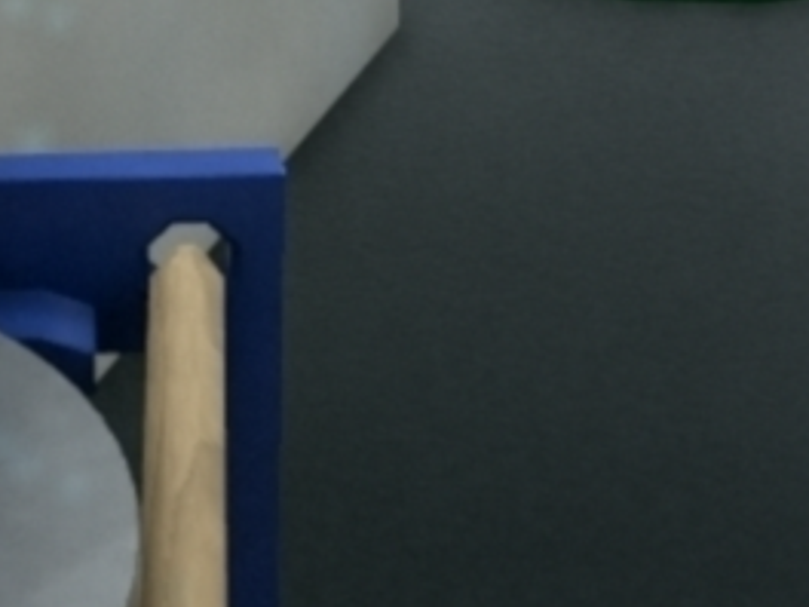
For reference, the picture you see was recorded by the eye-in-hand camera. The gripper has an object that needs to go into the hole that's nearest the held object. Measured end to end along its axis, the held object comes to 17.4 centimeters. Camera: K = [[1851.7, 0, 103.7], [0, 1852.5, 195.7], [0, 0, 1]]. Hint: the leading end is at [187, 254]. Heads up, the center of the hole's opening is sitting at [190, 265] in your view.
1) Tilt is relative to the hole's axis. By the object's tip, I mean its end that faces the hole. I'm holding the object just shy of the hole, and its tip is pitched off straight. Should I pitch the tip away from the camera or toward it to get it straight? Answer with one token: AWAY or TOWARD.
AWAY
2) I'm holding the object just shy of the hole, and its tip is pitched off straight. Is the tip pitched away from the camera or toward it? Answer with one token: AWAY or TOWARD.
TOWARD
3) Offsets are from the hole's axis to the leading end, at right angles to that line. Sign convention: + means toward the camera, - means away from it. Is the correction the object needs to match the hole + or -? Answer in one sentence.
The correction is -.
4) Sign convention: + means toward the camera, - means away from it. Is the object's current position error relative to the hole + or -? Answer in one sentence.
The error is +.
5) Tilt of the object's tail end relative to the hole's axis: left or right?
Left
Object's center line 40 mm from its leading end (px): [183, 523]
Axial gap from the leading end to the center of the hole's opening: 2.6 mm
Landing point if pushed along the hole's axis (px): [186, 244]
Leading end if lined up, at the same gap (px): [191, 275]
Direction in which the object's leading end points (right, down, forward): [0.04, -0.63, 0.78]
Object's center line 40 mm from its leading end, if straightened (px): [210, 443]
